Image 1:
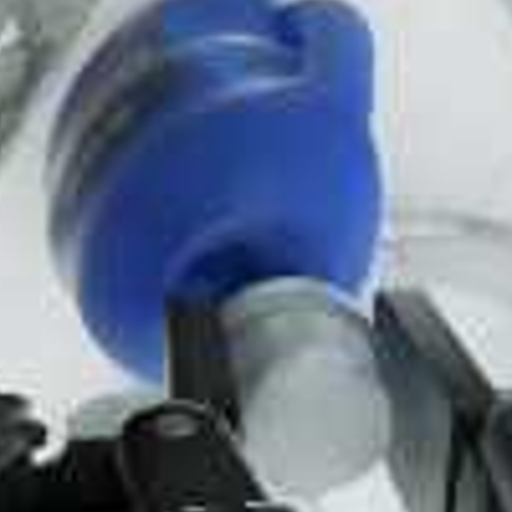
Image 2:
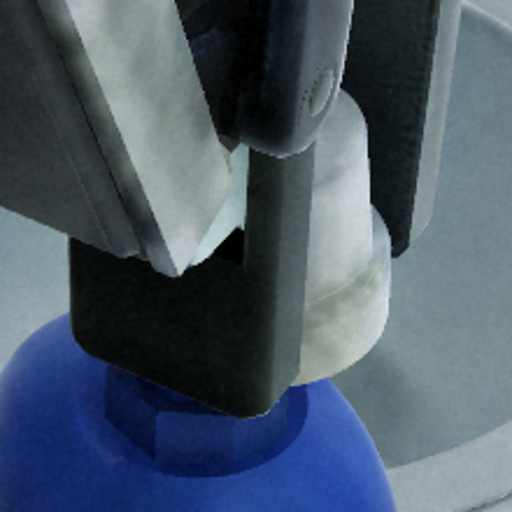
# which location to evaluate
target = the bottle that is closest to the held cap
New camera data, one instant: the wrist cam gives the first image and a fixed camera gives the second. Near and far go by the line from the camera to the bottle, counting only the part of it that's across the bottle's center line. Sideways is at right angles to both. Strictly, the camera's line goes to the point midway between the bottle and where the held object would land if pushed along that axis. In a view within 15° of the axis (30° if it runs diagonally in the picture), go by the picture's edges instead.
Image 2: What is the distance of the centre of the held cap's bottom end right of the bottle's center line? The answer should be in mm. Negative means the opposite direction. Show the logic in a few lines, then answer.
Leading end at [263, 307], bottle at [200, 350]
Gap along the axis ≈ 4.1 mm
Pushed straight on, it lands at [260, 336]
Its miss has a component of 58.7 px right
Scale that way ≈ 9.97 px/mm
Offset = 58.7 / 9.97 = 5.9 mm
Final answer: 5.9
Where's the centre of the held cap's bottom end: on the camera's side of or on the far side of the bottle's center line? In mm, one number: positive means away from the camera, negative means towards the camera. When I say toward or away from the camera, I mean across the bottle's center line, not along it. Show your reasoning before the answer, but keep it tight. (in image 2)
Image 2: leading end at [263, 307], bottle at [200, 350]
Image 1: leading end at [287, 357], bottle at [247, 320]
Let g be the gap along the axis, d the offset away from image 2's camera, and s the offset to the right in image 2
s ≈ 5.9 mm
In image 2 it looks 4.8 mm out along the axis: 0.73 g + 0.68 d - 0.01 s = 4.8
In image 1 it looks 3.5 mm across the axis (right is positive): 0.99 d + 0.11 s = 3.5
Solving: g = 4.0 mm, d = 2.9 mm
Final answer: 2.9
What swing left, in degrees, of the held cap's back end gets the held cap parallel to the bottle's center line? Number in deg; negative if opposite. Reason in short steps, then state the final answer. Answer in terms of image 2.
Leading end at [263, 307]
10 mm back along its center line: [263, 230]
If it were straight, that would be at [270, 231]
The difference has a component of 7.0 px left
At about 10.31 px/mm, that's 7.0 / 10.31 = 0.7 mm
Its back end leans asin(0.7 / 10) = 4° that way, so its leading end points right
Final answer: -4
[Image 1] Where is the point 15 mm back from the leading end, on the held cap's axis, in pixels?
[306, 399]
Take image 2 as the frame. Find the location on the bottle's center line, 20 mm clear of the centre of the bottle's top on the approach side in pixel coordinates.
[211, 199]
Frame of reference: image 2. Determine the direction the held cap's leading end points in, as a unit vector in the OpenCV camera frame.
[0.10, 0.75, 0.65]
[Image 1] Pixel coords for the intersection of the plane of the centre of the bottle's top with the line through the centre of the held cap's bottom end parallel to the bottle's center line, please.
[282, 345]
